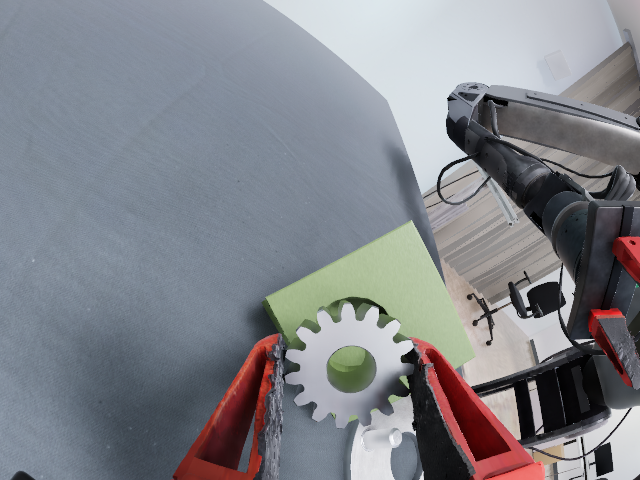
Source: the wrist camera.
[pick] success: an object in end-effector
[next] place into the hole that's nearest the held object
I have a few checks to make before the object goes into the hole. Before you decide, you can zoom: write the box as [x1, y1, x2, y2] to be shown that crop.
[220, 230, 430, 440]
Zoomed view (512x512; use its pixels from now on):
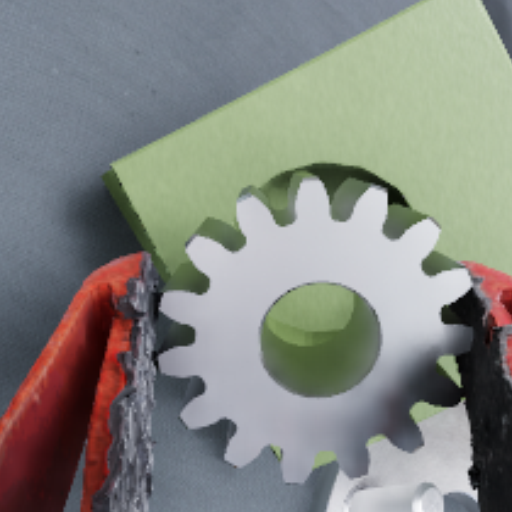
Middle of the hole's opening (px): [325, 263]
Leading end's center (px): [307, 300]
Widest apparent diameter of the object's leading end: 259 px
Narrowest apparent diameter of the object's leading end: 246 px
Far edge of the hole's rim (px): [330, 356]
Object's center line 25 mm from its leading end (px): [319, 340]
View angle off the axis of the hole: 16°
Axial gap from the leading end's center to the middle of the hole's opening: 36.3 mm
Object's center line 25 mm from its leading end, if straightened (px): [307, 362]
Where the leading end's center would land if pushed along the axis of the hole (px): [307, 245]
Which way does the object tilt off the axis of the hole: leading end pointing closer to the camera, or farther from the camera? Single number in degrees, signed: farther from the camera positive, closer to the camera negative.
7
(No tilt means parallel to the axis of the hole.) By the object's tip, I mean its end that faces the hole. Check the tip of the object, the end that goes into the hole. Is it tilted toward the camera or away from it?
Away from it
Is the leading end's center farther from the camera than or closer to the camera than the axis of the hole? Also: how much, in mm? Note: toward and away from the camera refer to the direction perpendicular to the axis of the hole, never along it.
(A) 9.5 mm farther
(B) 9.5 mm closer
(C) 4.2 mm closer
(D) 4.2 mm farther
C
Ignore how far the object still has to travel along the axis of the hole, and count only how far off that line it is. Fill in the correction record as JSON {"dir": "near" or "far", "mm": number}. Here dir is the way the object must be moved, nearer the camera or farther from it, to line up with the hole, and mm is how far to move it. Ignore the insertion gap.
{"dir": "far", "mm": 4.2}
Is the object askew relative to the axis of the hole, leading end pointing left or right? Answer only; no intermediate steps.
Left
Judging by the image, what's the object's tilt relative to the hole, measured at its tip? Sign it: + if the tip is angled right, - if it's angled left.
-4°
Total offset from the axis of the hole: 5.6 mm
